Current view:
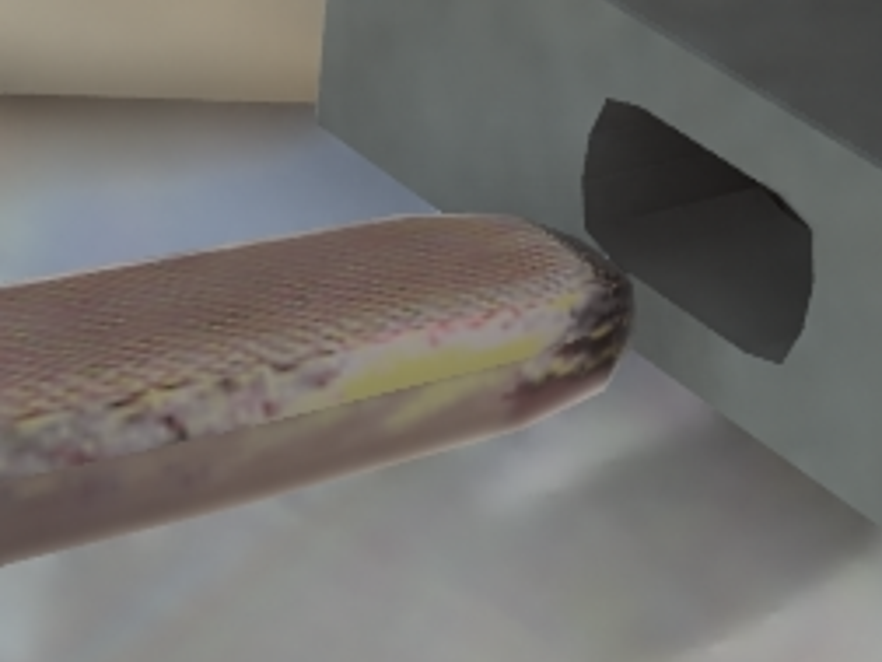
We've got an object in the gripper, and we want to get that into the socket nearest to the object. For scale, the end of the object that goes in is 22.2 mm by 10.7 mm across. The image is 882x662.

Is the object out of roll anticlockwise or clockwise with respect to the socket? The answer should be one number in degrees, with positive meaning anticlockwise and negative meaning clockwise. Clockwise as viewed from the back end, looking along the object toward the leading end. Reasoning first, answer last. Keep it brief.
Across its leading end, its midline runs from (599, 336) to (600, 245)
Matched to the socket, that would run from (595, 332) to (604, 248)
So it's rolled about 9° anticlockwise
Answer: 9
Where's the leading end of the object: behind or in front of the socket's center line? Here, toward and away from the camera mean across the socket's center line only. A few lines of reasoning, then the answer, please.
Leading end at (599, 291), socket at (693, 230)
Gap along the axis ≈ 9.1 mm
Pushed straight in, it lands at (688, 266)
Its miss has a component of 15.0 px away from the viewer
Scale that way ≈ 8.31 px/mm
Offset = 15.0 / 8.31 = 1.8 mm
Answer: Behind
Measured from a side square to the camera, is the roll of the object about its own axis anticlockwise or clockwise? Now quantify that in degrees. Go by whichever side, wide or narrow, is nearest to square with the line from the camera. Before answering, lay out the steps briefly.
Across its leading end, its midline runs from (599, 336) to (600, 245)
Square to the camera, that would run from (610, 340) to (588, 242)
So it's rolled about 27° clockwise
Answer: Clockwise, 27°
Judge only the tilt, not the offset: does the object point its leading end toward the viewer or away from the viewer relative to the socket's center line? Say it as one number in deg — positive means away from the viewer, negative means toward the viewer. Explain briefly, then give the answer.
Leading end at (599, 291)
30 mm back along its center line: (189, 372)
If it were straight, that would be at (236, 394)
The difference has a component of 48.2 px away from the viewer
At about 7.73 px/mm, that's 48.2 / 7.73 = 6.2 mm
Its back end leans asin(6.2 / 30) = 12° that way, so its leading end points toward the viewer
Answer: -12
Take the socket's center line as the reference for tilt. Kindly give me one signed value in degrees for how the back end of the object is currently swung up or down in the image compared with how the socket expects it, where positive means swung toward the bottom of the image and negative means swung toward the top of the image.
-4°
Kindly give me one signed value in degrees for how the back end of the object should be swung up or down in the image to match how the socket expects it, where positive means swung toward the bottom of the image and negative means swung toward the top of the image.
+4°
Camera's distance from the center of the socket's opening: 15.6 cm
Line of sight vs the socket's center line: 49°
